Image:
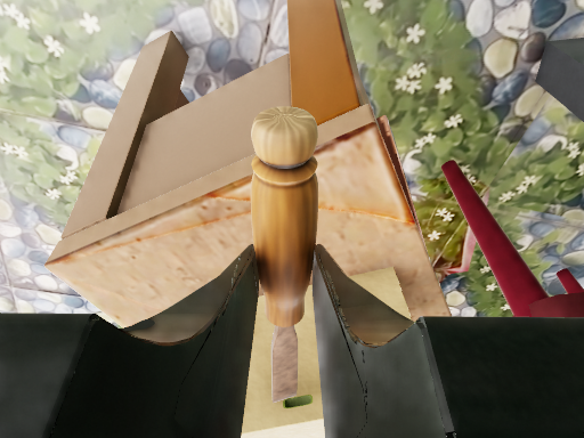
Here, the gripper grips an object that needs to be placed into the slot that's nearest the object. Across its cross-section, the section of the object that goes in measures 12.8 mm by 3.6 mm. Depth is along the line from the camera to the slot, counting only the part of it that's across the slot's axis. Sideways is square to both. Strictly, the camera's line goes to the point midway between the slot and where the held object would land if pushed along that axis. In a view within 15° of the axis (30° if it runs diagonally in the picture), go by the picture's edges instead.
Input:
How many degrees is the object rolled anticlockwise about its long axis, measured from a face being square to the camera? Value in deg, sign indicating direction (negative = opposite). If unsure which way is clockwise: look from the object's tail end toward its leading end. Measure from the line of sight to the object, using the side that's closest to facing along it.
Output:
19

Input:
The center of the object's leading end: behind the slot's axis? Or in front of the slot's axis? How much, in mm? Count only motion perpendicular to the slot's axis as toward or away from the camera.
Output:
2.9 mm behind

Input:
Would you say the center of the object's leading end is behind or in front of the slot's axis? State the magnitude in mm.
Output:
2.9 mm behind

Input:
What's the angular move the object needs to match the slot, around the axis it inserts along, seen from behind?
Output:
16 degrees clockwise

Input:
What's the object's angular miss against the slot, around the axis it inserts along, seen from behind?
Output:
16 degrees counterclockwise

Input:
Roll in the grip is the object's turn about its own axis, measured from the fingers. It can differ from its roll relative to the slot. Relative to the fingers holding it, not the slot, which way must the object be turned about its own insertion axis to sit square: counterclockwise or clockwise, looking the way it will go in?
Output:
Clockwise

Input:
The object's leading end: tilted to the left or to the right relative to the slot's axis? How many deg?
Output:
14° left

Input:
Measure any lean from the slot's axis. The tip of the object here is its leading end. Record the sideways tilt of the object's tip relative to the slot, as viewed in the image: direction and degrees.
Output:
Left, 14°
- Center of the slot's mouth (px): [297, 401]
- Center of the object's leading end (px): [284, 398]
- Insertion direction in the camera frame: [0.25, 0.74, 0.63]
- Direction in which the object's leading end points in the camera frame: [-0.02, 0.77, 0.64]
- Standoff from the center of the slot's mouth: 4.2 mm
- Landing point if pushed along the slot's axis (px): [286, 402]
